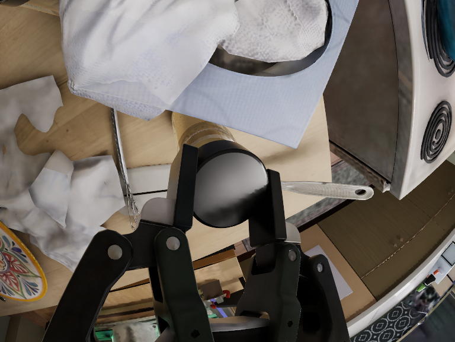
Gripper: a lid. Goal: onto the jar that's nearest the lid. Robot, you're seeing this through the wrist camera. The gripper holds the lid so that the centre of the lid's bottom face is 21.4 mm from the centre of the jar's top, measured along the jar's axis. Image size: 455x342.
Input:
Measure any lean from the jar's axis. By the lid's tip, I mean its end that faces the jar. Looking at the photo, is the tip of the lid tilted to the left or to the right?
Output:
To the left.
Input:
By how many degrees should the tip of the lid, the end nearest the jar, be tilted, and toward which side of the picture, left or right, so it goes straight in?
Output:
6.8° to the right
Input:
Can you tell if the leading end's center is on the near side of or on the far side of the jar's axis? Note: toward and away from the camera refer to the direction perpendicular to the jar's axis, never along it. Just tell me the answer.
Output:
Near side
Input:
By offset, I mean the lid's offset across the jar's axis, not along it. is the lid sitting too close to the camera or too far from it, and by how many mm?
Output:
too close to the camera, 2 mm
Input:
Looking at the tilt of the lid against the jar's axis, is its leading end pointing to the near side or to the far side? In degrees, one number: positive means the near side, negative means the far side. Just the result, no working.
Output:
-5.7
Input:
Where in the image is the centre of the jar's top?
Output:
(212, 162)
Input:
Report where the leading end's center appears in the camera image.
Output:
(219, 178)
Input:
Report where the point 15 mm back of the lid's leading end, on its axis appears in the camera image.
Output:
(229, 191)
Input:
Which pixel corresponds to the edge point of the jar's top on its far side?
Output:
(222, 185)
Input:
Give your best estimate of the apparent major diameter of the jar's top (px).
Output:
60 px
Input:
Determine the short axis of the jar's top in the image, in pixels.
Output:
51 px
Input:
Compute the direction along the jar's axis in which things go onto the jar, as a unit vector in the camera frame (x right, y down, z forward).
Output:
[-0.26, -0.48, 0.84]
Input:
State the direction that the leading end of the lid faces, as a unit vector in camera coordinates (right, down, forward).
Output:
[-0.34, -0.35, 0.87]
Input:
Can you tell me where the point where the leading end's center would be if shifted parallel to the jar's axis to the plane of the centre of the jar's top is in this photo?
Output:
(211, 160)
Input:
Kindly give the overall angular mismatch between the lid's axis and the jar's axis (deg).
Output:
8.8°
